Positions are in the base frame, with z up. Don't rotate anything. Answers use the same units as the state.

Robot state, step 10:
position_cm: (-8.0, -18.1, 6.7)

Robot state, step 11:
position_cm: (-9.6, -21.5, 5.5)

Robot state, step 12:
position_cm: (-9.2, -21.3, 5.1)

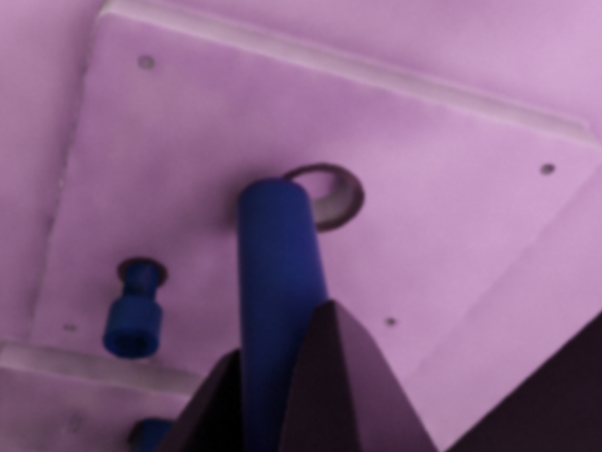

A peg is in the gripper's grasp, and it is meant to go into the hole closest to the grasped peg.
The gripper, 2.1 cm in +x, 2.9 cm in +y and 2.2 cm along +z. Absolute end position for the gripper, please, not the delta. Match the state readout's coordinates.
(-7.1, -18.4, 7.3)
